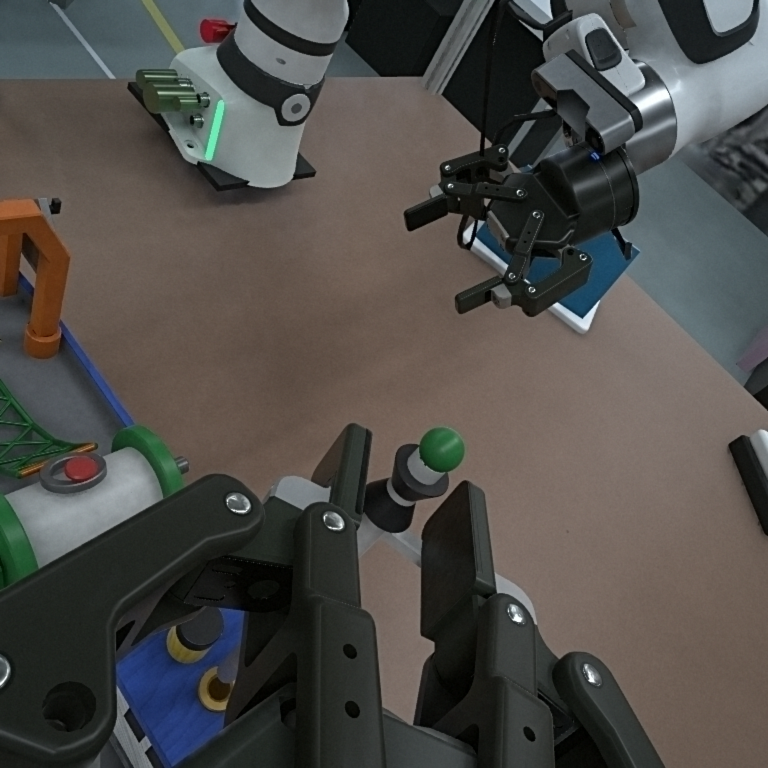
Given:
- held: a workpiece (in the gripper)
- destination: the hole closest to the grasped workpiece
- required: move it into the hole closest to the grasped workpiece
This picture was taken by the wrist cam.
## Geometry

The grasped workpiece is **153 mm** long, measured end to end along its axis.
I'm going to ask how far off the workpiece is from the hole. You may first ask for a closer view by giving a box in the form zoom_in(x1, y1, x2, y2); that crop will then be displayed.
zoom_in(150, 620, 250, 720)
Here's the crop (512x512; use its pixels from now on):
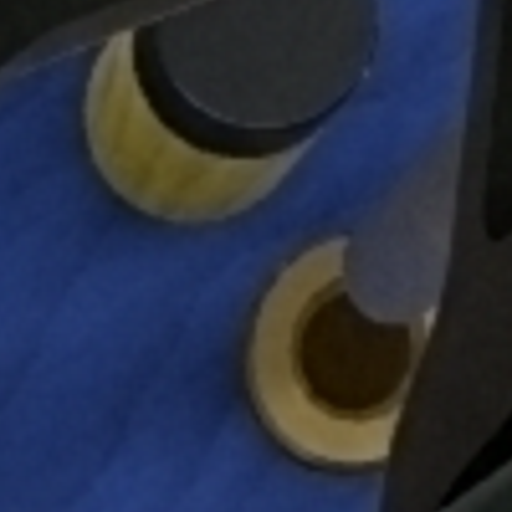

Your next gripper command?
Swing the workpiece's back end 3° left and 4° down in the image, pivoting on its leading end. Move the workpiece 2 mm right and 1 mm down in the image. Then slide it straight in.
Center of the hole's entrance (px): (359, 346)
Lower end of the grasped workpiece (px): (385, 276)
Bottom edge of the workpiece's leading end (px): (378, 328)
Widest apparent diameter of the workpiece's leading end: 104 px
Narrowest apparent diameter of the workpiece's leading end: 97 px
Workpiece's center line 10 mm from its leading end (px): (435, 225)
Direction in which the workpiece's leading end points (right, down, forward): [-0.50, 0.63, 0.60]
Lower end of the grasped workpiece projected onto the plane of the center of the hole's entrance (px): (339, 324)
